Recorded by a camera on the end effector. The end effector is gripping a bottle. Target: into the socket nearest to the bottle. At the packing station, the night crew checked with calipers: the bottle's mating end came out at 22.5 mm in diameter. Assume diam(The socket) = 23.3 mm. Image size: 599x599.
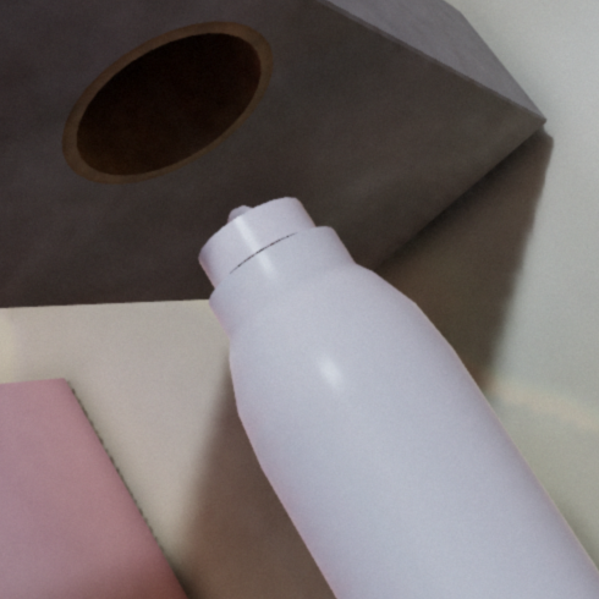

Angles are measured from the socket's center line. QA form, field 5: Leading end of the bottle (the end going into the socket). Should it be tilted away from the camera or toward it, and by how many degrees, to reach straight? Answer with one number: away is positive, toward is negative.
4°
